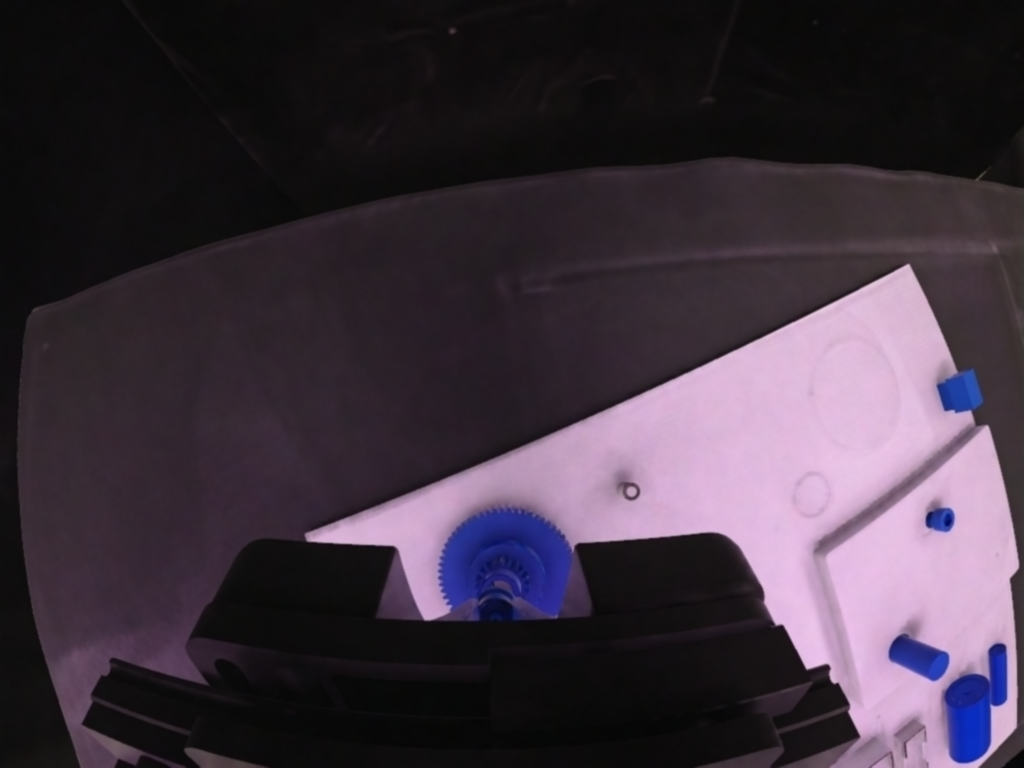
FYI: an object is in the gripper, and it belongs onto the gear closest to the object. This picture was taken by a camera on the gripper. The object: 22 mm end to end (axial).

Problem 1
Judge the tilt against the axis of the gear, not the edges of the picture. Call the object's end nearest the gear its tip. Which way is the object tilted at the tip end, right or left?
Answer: Left
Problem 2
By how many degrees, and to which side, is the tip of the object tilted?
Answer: 5° to the left
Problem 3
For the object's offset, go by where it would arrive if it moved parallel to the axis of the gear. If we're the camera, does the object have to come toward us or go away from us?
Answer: toward us
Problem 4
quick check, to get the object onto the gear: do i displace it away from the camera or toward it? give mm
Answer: toward the camera, 0.9 mm
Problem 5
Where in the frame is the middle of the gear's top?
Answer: (499, 593)
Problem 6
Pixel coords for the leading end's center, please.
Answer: (496, 604)
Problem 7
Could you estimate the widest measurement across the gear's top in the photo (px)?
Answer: 40 px
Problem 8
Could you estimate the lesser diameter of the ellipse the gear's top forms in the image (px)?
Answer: 38 px
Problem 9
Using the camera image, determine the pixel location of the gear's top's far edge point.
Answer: (494, 611)
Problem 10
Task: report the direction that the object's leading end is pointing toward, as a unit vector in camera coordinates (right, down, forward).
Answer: [-0.02, 0.16, 0.99]
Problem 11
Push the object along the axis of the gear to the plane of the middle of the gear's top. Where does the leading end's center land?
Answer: (499, 595)
